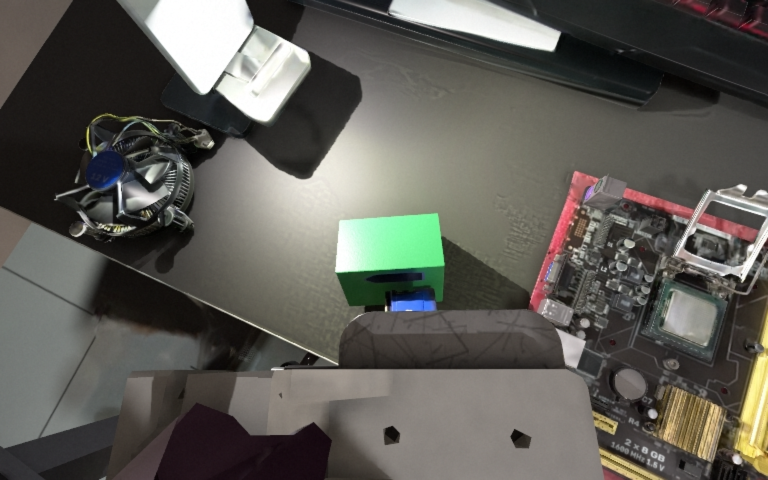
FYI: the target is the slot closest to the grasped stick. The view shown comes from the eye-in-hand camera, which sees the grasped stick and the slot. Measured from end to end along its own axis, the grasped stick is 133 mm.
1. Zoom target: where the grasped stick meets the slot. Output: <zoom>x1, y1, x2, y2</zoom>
<zoom>330, 210, 490, 370</zoom>
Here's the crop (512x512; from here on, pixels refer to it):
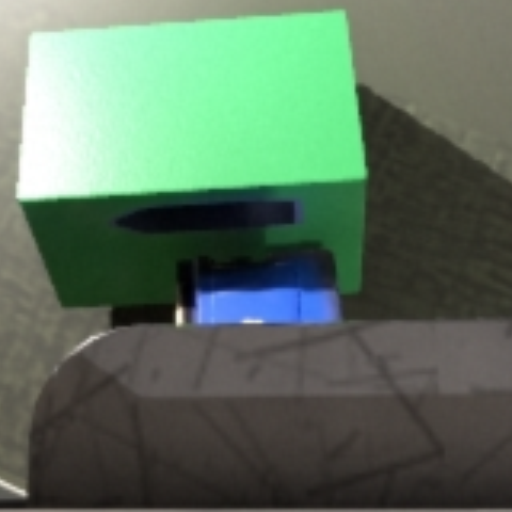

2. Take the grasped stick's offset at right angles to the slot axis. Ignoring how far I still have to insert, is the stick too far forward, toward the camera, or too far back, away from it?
It's too far back.

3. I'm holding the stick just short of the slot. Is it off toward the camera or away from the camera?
It's off away from the camera.

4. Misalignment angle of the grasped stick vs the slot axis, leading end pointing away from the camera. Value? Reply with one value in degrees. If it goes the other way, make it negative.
+14.5

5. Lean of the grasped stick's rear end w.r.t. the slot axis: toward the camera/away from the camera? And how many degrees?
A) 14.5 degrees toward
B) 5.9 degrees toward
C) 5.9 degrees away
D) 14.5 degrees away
A

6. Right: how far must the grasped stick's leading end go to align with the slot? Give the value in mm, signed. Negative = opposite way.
-9.9

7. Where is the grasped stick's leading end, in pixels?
(254, 258)

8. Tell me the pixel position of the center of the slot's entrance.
(204, 217)

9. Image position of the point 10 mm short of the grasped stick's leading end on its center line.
(256, 294)

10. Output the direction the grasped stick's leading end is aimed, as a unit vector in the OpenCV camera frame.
[0.01, -0.63, 0.78]

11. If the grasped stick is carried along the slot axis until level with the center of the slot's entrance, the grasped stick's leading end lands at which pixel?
(253, 245)
